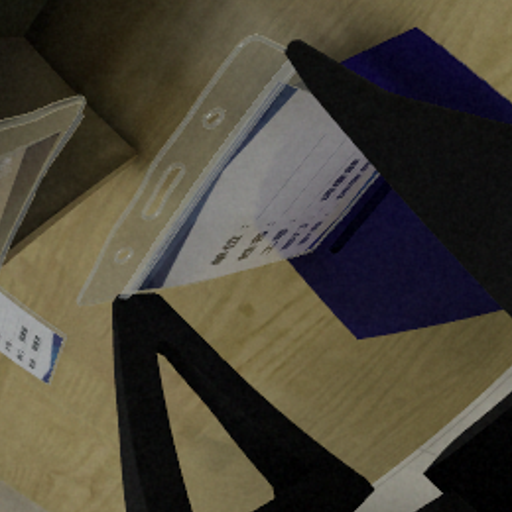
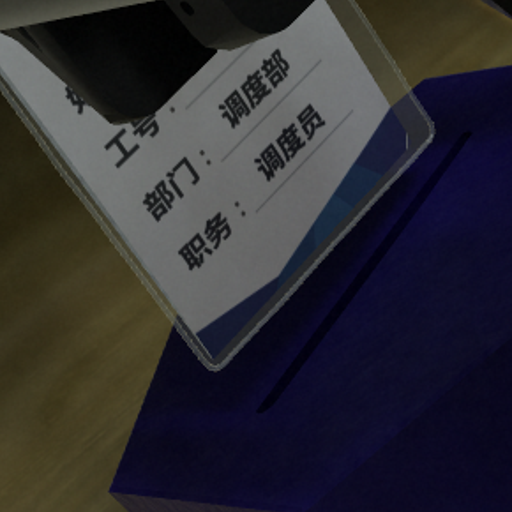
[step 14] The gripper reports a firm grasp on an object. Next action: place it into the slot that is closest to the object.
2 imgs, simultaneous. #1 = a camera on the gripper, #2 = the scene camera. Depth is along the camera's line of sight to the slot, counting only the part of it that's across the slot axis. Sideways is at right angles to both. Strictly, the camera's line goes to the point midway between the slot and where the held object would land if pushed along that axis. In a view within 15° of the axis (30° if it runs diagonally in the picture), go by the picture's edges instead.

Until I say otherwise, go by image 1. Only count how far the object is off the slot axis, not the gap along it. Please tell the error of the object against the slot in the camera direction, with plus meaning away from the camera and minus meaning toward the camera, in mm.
+4.3 mm
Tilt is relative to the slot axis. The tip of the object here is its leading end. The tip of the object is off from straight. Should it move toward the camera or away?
toward
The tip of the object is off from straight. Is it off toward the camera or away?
away
